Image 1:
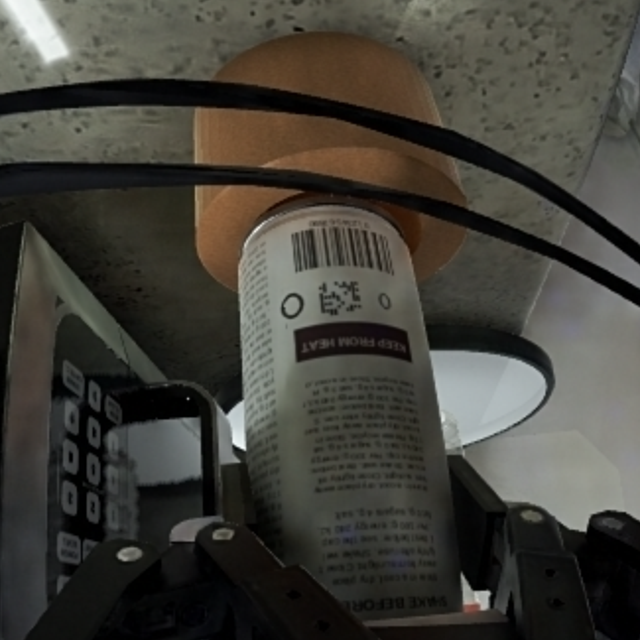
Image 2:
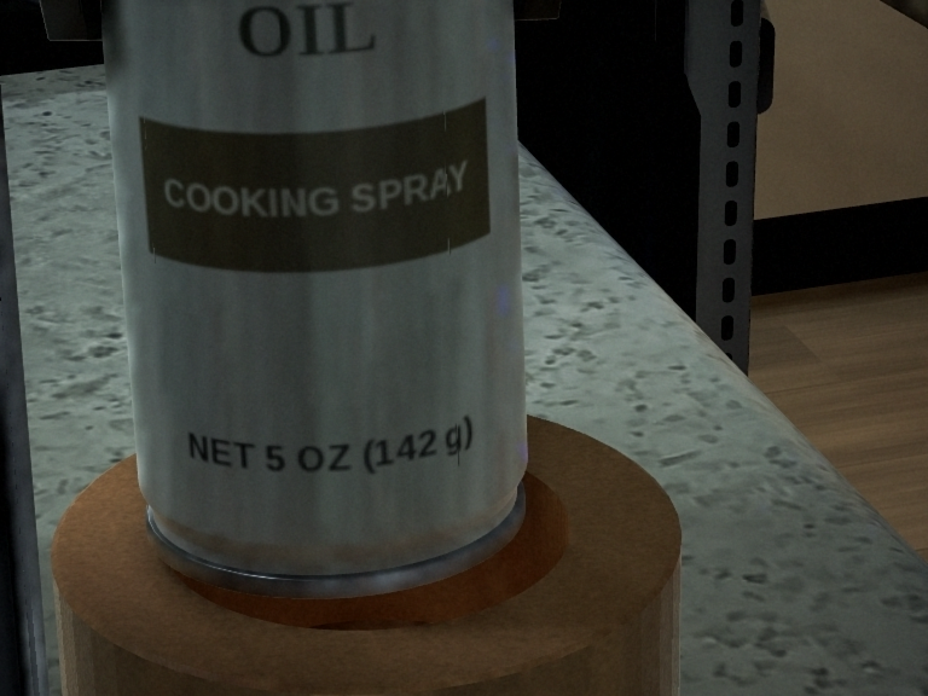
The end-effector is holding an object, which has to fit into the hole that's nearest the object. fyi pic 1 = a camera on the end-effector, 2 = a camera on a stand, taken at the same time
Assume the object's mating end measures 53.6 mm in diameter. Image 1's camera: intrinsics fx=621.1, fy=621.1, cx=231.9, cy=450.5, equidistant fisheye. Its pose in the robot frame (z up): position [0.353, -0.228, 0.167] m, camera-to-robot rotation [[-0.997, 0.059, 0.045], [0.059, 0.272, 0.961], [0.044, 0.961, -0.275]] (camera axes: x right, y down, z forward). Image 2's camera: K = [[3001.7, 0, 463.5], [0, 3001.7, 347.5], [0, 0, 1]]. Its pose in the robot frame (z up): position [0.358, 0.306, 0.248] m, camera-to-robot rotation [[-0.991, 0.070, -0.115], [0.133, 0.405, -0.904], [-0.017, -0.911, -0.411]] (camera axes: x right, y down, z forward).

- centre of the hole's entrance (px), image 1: (334, 242)
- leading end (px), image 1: (322, 250)
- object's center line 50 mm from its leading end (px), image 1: (339, 393)
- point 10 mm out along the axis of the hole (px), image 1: (338, 268)
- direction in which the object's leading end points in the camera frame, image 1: [-0.03, -0.94, 0.33]
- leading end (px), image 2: (336, 518)
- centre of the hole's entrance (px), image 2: (366, 529)
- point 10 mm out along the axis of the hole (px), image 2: (364, 464)
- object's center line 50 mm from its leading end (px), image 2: (316, 174)
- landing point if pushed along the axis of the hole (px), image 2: (337, 533)
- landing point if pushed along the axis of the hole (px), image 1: (321, 244)
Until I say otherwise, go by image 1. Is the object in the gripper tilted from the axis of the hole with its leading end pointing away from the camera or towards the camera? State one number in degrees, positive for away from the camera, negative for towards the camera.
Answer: +4
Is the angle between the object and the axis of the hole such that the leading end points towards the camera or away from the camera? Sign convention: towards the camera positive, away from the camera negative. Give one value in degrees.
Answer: -4
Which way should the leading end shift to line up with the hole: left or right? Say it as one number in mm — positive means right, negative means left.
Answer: +4.3
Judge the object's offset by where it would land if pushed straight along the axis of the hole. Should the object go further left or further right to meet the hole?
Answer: right
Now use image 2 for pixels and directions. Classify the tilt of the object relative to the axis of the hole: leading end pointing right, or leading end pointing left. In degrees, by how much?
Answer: right, 1°
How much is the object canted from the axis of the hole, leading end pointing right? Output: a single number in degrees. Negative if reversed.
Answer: +1
